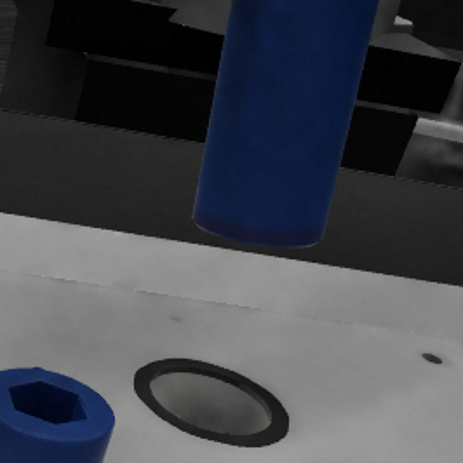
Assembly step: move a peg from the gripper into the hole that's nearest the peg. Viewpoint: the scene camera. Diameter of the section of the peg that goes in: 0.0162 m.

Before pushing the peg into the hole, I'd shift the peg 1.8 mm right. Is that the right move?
Not yet. Tilt the peg's rear end 7.5° right and 4.1° closer to the camera, pivoting on its lower end. Then make that move, and slide it straight in.
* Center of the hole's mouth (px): [210, 399]
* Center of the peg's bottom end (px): [256, 230]
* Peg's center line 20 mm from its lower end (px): [291, 63]
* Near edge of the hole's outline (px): [200, 428]
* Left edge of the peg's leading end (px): [191, 219]
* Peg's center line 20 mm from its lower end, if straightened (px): [312, 69]
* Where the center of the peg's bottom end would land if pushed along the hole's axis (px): [197, 396]
